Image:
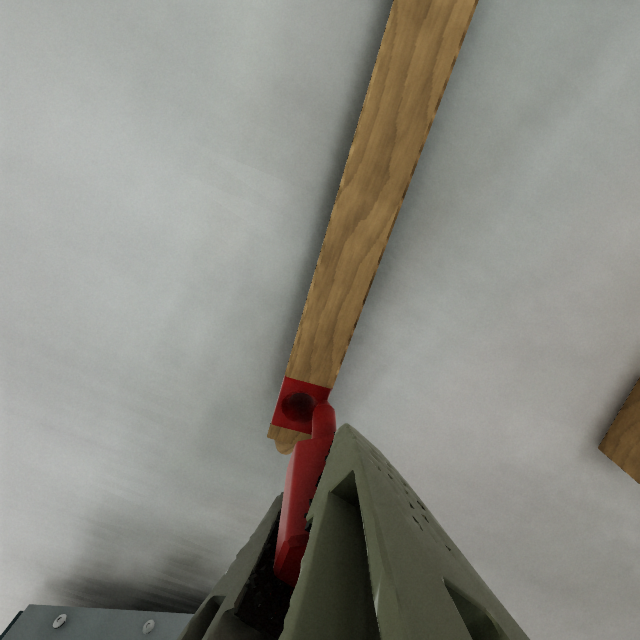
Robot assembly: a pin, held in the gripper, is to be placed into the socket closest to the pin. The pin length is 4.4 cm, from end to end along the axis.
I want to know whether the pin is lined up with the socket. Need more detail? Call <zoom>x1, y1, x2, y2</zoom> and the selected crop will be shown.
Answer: <zoom>240, 350, 390, 500</zoom>
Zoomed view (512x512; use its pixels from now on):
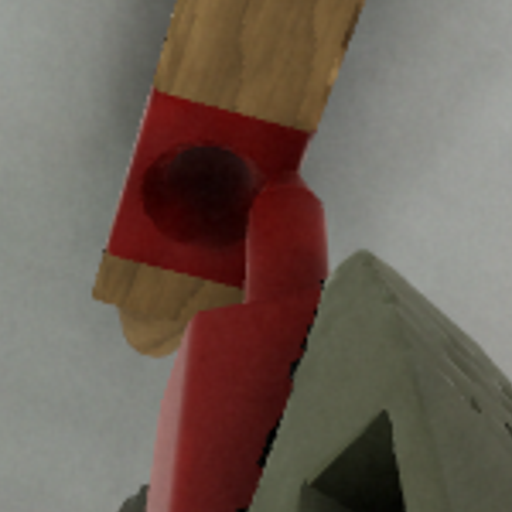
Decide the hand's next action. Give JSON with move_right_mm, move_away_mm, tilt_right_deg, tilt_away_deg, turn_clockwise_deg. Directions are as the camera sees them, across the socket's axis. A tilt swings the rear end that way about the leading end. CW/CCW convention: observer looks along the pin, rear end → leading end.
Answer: {"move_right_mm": -7.5, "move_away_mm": 2.8, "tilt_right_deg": -2, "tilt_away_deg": 0, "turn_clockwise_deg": 0}
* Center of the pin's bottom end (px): [286, 181]
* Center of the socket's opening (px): [206, 195]
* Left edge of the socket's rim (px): [146, 190]
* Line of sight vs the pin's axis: 38°
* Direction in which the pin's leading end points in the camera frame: [0.00, -0.35, 0.94]
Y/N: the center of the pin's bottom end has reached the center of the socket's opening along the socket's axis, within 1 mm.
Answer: Yes
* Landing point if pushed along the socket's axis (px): [286, 178]
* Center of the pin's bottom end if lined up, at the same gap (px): [206, 199]
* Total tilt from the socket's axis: 2°
